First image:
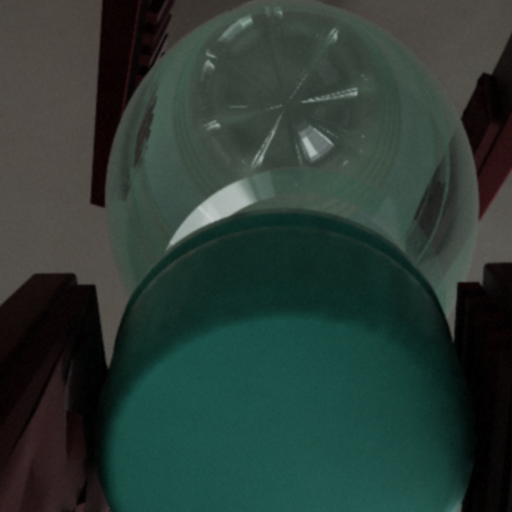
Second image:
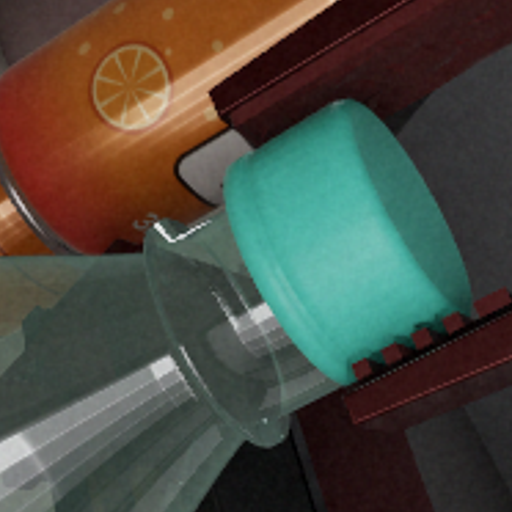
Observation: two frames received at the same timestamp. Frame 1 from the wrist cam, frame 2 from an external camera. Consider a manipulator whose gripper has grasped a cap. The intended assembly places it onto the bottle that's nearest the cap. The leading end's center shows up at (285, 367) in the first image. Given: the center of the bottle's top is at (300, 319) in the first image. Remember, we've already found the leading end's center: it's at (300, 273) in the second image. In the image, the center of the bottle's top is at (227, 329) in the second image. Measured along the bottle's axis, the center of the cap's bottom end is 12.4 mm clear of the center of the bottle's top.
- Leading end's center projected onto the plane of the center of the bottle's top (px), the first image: (284, 321)
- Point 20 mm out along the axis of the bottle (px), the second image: (357, 258)
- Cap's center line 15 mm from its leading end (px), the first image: (287, 456)
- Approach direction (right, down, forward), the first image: [-0.05, -0.43, 0.90]

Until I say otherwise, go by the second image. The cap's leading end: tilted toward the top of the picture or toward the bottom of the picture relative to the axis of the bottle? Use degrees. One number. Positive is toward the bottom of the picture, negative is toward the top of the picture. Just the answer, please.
1
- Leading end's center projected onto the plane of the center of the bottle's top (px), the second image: (221, 316)
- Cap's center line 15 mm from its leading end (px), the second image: (398, 216)

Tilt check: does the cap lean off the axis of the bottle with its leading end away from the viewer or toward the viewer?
Away

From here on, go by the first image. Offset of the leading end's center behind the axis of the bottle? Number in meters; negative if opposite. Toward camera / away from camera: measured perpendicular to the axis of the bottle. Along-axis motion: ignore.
0.000
